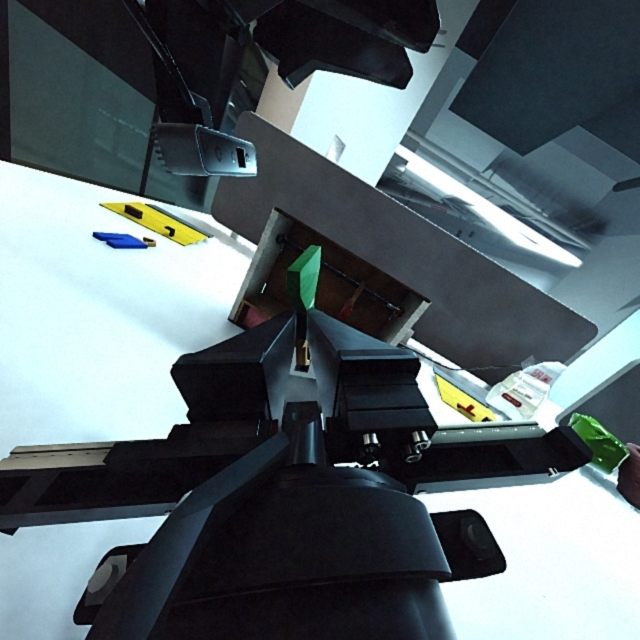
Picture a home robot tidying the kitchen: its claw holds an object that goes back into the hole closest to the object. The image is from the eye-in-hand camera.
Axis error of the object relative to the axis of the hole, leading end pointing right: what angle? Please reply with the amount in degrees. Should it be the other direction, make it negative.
-0.1
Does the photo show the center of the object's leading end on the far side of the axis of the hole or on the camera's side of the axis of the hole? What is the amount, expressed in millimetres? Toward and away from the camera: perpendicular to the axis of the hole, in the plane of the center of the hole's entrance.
Camera's side, 11.2 mm
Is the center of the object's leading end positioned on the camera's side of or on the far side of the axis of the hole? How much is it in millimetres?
Camera's side, 11.2 mm
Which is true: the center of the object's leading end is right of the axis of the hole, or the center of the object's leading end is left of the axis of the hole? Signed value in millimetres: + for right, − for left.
+0.2
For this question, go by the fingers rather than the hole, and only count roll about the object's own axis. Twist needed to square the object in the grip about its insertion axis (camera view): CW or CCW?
CCW
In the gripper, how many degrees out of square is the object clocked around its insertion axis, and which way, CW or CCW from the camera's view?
17.1° CW
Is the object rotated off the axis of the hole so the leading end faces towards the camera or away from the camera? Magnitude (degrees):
Away, 0.9 deg
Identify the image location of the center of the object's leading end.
[305, 364]
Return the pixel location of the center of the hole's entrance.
[305, 358]
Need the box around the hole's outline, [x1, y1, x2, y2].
[295, 348, 314, 371]
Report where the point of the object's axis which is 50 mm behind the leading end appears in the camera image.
[305, 310]
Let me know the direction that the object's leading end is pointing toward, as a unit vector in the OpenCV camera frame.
[-0.05, 0.81, 0.58]
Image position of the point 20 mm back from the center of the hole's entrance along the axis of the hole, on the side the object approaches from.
[305, 340]
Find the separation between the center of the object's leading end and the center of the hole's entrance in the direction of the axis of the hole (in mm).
5.8 mm
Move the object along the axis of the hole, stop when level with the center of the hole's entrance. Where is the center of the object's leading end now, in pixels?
[305, 369]
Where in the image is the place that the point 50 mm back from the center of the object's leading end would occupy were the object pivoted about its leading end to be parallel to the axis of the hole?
[305, 309]
